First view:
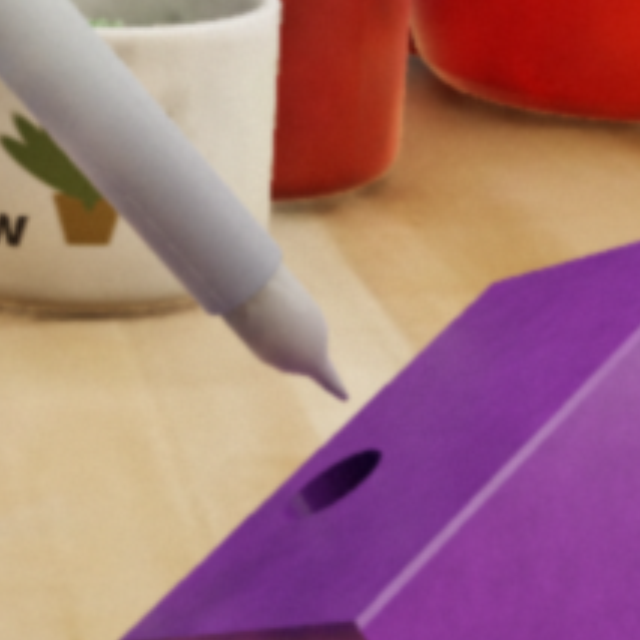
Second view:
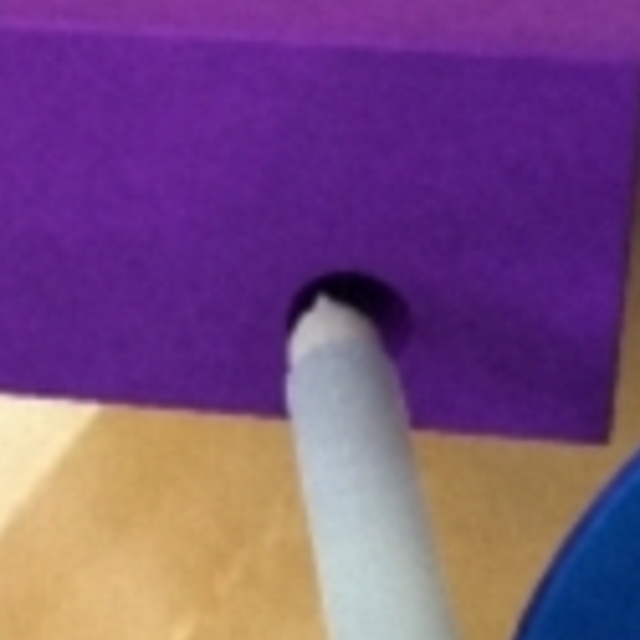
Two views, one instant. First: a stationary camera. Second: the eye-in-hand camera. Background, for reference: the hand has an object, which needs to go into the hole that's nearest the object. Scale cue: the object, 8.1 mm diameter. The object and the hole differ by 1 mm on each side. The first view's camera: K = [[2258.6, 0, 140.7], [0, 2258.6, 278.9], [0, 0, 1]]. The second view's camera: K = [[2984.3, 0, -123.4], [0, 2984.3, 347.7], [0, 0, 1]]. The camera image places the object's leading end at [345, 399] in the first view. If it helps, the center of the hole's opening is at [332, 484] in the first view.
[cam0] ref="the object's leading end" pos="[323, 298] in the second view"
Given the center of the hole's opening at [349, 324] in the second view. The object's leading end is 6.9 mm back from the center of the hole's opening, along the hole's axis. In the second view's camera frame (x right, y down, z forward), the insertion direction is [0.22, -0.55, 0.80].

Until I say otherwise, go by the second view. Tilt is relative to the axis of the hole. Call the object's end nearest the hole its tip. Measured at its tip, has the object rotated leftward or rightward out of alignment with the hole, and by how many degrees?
Leftward, 10°

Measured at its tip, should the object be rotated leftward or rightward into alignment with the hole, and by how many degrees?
Rightward, 10°

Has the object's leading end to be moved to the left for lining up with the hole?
no

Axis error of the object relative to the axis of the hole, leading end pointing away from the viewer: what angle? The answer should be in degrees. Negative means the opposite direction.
7

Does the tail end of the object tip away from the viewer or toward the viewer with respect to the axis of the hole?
toward

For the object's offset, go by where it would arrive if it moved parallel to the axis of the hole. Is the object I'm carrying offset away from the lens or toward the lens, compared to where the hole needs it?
It's offset toward the lens.

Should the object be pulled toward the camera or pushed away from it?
pushed
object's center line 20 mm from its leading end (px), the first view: [197, 228]
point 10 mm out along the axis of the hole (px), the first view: [268, 391]
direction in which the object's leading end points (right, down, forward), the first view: [0.63, 0.71, 0.33]
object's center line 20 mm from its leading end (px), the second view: [351, 429]
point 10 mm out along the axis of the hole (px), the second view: [337, 395]
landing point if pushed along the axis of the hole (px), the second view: [332, 251]
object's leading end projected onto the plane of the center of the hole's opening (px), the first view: [390, 464]

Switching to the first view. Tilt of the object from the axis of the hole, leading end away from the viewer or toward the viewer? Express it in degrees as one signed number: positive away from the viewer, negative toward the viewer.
10

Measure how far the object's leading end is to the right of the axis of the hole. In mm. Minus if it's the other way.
5.0
